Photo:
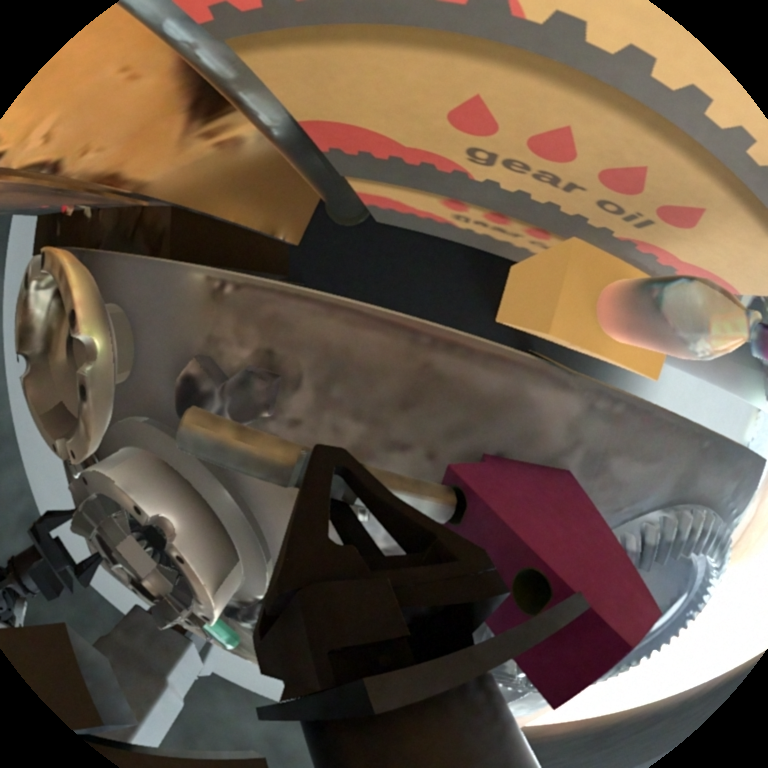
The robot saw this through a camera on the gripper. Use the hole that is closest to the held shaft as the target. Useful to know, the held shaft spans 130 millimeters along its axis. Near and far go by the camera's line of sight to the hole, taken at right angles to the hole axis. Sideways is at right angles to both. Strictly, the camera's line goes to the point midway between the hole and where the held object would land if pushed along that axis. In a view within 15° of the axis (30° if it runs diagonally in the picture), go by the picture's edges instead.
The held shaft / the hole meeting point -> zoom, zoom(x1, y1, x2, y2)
zoom(310, 440, 520, 650)
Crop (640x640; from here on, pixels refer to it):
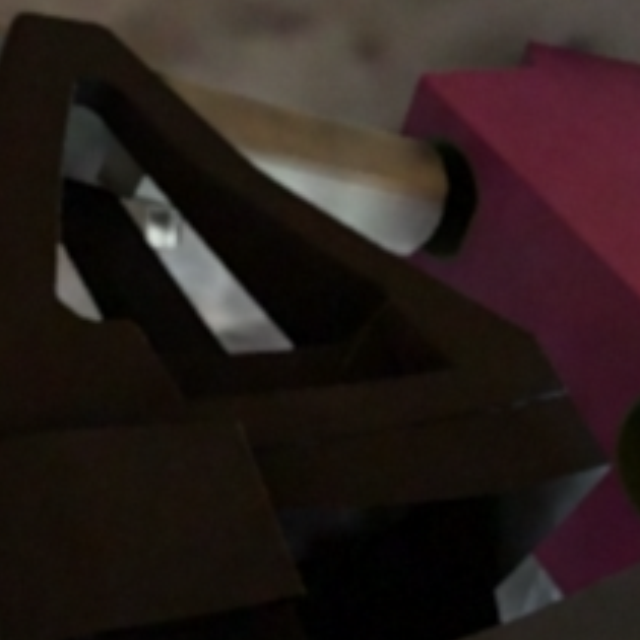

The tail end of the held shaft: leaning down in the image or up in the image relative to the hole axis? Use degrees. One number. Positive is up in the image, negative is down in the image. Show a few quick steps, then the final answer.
Leading end at (415, 199)
50 mm back along its center line: (140, 135)
If it were straight, that would be at (132, 222)
The difference has a component of 86.9 px up in the image
At about 6.66 px/mm, that's 86.9 / 6.66 = 13.0 mm
Its tail end leans asin(13.0 / 50) = 15° that way, so its leading end points down in the image
=> 15
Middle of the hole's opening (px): (439, 199)
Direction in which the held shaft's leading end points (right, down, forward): [0.89, 0.34, 0.30]
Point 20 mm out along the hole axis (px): (338, 211)
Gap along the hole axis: 3.6 mm
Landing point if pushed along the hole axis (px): (432, 197)
